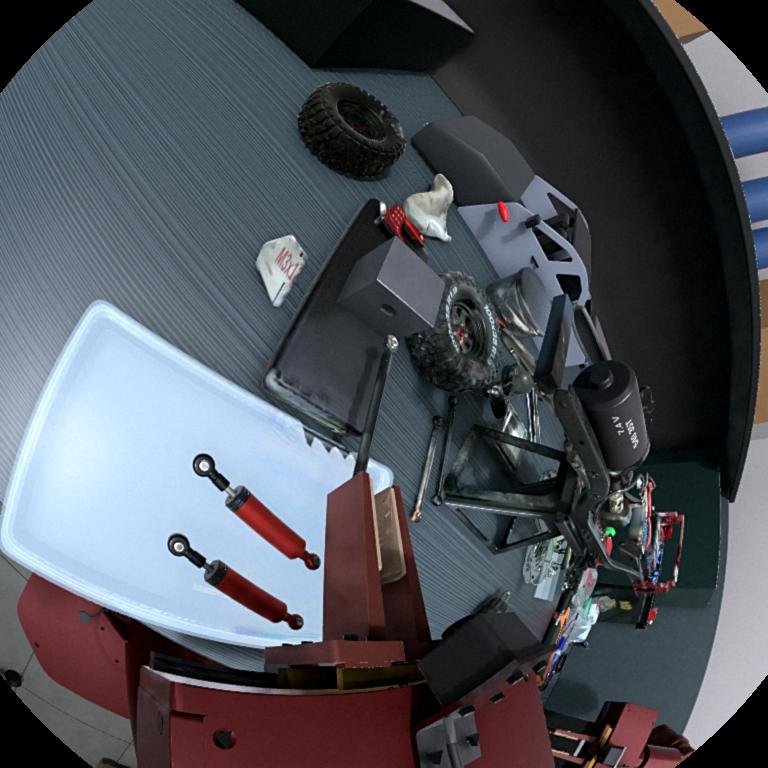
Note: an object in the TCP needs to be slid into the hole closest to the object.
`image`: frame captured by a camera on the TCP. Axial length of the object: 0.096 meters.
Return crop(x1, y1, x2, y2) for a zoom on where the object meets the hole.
crop(320, 270, 450, 400)
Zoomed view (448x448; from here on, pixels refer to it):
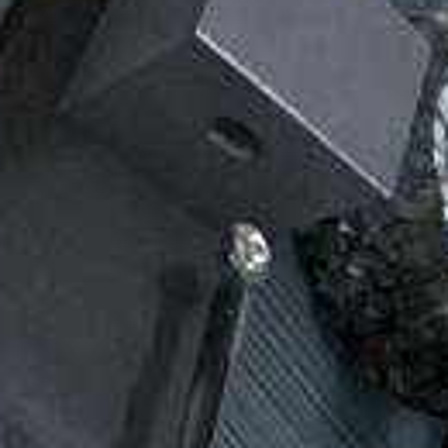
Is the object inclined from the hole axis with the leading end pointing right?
no
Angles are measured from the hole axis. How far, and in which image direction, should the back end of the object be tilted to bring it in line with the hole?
4° to the left
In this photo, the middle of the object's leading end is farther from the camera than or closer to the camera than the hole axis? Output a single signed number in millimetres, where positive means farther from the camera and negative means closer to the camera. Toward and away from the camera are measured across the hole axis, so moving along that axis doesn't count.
1
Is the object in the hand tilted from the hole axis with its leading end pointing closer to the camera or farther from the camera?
farther
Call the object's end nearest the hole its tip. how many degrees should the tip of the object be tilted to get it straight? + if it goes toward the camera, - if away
+7°
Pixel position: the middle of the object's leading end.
(246, 231)
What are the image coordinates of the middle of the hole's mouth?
(235, 138)
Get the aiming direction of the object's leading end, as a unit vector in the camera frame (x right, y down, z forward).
[0.19, -0.85, 0.49]
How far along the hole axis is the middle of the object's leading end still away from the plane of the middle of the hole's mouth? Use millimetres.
16 mm
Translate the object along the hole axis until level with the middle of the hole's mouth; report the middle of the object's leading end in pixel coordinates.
(272, 156)
